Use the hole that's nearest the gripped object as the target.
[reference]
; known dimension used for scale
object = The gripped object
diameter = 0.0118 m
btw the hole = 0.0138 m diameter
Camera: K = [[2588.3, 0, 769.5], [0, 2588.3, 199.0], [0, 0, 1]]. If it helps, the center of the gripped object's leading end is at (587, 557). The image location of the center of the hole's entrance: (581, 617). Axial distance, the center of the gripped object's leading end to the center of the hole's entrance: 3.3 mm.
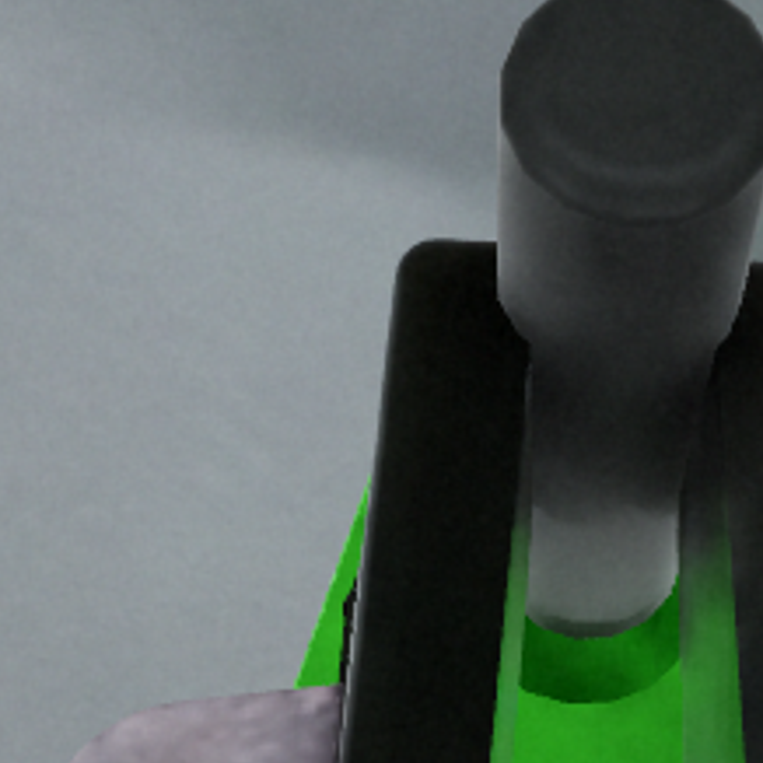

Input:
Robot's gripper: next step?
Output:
Swing the gripped object's rear end 25 degrees away from the camera, pivoting on its leading end. Shift the gripped object 0.2 cm towards the camera. Then slide it straight in.
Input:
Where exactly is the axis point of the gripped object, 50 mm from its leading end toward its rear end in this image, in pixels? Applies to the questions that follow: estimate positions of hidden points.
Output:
(623, 250)
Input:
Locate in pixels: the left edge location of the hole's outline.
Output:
(472, 608)
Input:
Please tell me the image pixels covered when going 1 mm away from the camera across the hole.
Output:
12.0
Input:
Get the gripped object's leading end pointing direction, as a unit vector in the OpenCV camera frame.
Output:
[-0.10, 0.41, 0.90]
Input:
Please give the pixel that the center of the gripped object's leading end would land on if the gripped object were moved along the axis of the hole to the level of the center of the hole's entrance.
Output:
(584, 591)
